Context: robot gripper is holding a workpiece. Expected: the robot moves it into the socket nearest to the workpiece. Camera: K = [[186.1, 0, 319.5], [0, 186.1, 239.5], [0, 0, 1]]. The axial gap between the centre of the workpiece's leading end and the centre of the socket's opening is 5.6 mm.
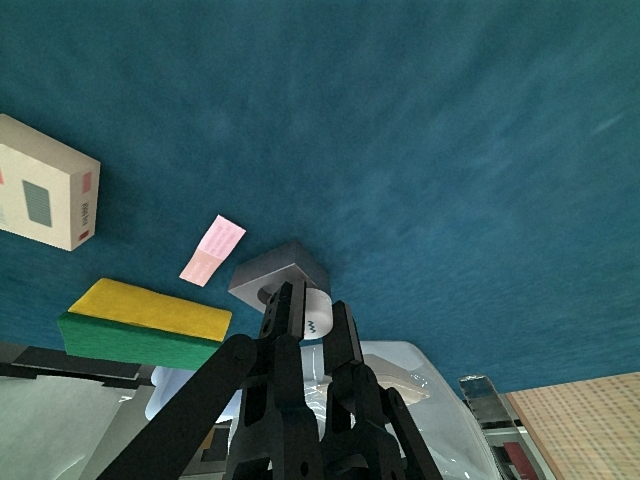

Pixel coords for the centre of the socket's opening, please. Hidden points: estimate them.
(281, 296)

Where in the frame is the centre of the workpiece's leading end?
(308, 303)

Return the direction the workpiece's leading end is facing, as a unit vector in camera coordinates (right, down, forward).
[-0.01, -0.56, 0.83]

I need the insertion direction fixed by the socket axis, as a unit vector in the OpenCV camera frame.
[-0.04, -0.66, 0.75]

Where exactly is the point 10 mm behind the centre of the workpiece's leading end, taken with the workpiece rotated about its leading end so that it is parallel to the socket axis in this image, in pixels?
(308, 318)

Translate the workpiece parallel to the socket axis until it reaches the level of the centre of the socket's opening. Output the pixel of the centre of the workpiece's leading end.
(308, 296)

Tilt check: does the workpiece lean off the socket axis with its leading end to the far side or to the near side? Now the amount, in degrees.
7° to the far side

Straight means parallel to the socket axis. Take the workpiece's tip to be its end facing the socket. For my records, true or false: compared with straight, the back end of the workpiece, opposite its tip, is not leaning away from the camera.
True

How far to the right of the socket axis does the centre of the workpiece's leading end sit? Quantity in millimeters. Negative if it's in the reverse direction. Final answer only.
18.5
